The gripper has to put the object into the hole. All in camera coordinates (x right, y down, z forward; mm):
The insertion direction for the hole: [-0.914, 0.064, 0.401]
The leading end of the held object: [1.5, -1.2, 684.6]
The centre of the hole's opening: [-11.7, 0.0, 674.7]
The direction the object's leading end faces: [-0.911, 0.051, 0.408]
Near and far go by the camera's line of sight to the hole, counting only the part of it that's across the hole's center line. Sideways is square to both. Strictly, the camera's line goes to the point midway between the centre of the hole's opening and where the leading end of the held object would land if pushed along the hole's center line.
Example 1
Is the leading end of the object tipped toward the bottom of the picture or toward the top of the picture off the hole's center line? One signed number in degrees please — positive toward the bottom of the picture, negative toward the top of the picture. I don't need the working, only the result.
-1
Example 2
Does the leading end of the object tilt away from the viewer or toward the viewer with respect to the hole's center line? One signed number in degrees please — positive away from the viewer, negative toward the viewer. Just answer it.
0
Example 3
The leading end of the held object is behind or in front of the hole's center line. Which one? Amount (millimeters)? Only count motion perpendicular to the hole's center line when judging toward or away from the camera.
Behind, 14.3 mm
